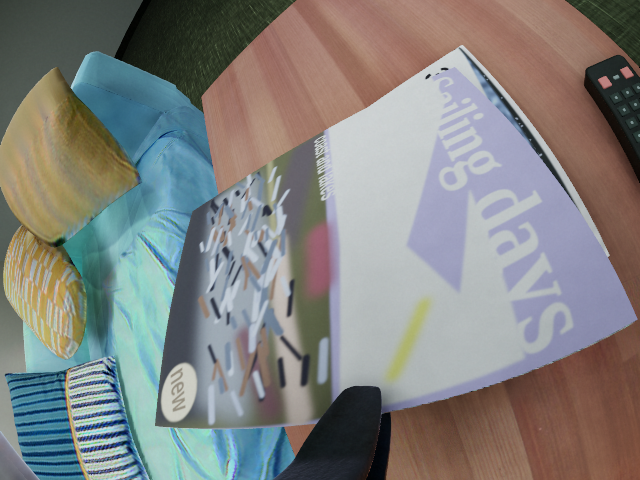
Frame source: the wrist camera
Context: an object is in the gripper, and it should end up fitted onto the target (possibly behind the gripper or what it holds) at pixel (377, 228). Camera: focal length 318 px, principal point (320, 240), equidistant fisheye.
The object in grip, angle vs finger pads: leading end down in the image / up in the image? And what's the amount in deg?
Can't tell exactly from this view: probably between 45° down and 73° down. A closer look or another angle would help.

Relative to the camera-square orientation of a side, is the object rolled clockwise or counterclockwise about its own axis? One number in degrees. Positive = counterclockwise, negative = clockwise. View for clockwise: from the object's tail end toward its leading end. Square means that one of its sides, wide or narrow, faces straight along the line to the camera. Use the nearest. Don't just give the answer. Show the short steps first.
Across its leading end, its midline runs from (176, 302) to (528, 149)
Square to the camera, that would run from (179, 384) to (451, 100)
So it's rolled about 32° clockwise
Answer: -32

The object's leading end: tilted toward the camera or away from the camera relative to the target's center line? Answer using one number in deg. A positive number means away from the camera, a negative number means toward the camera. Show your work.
Leading end at (315, 242)
10 mm back along its center line: (305, 233)
If it were straight, that would be at (304, 240)
The difference has a component of 1.6 px away from the camera
At about 1.4 px/mm, that's 1.6 / 1.4 = 1.1 mm
Its tail end leans asin(1.1 / 10) = 6° that way, so its leading end points toward the camera
Answer: -6

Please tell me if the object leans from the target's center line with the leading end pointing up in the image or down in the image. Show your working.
Leading end at (315, 242)
10 mm back along its center line: (305, 233)
If it were straight, that would be at (304, 240)
The difference has a component of 6.8 px up in the image
At about 1.8 px/mm, that's 6.8 / 1.8 = 3.8 mm
Its tail end leans asin(3.8 / 10) = 22° that way, so its leading end points down in the image
Answer: down

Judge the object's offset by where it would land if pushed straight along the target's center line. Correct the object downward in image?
No

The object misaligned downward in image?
Yes

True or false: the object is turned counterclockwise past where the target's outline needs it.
False

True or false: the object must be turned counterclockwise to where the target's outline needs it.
True

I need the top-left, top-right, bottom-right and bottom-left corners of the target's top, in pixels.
(238, 206), (458, 47), (606, 272), (289, 395)

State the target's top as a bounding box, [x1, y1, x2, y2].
[238, 47, 606, 395]

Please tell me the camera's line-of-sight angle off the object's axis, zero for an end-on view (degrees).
47

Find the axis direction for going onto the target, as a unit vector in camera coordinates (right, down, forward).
[0.58, 0.13, 0.80]

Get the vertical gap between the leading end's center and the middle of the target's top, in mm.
76.3

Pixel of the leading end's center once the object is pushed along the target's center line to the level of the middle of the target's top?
(373, 254)
